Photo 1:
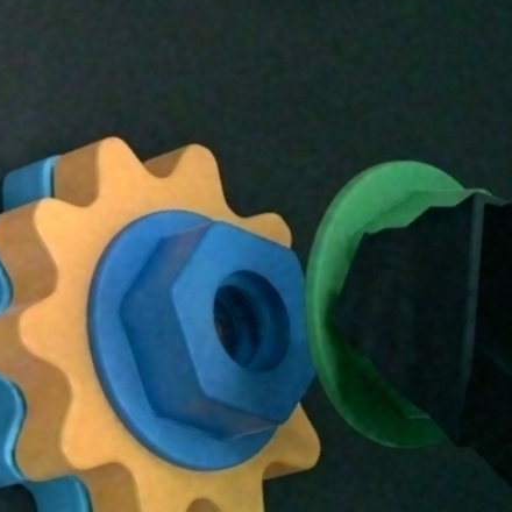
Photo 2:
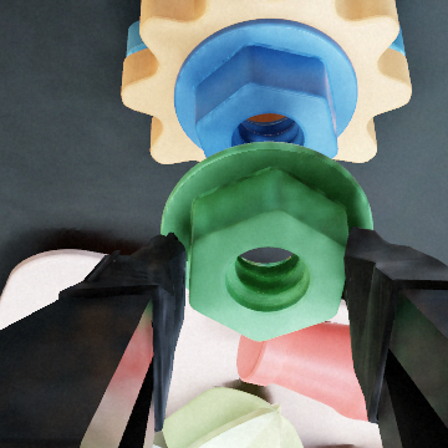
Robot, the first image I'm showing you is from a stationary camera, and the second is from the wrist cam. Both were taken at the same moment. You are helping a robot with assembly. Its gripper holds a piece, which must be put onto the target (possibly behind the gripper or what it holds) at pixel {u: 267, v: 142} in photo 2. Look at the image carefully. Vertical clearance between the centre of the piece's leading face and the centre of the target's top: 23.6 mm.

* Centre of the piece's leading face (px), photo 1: [399, 304]
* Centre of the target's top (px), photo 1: [253, 321]
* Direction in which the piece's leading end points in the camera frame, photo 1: [-0.64, 0.04, 0.77]
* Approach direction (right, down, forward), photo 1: [-0.61, 0.24, 0.75]
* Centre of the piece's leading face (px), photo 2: [266, 231]
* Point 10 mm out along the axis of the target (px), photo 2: [269, 182]
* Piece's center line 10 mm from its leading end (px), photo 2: [267, 270]
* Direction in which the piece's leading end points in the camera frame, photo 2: [0.02, -0.71, 0.71]
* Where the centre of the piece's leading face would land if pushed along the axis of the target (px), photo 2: [262, 130]
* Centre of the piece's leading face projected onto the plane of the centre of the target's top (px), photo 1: [262, 342]
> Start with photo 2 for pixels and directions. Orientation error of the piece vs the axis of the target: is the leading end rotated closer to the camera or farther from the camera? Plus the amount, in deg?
11 degrees farther
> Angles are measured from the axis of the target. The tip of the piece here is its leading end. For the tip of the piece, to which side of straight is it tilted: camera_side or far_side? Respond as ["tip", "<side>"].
["tip", "far_side"]
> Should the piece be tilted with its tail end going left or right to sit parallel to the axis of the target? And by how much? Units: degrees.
0 degrees
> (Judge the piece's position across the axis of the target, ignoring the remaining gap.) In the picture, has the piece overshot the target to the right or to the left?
It has overshot to the left.
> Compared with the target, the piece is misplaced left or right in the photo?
Left
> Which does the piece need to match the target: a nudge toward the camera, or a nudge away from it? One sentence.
It needs a nudge away from the camera.
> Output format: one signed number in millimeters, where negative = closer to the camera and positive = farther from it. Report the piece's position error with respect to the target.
-2.7
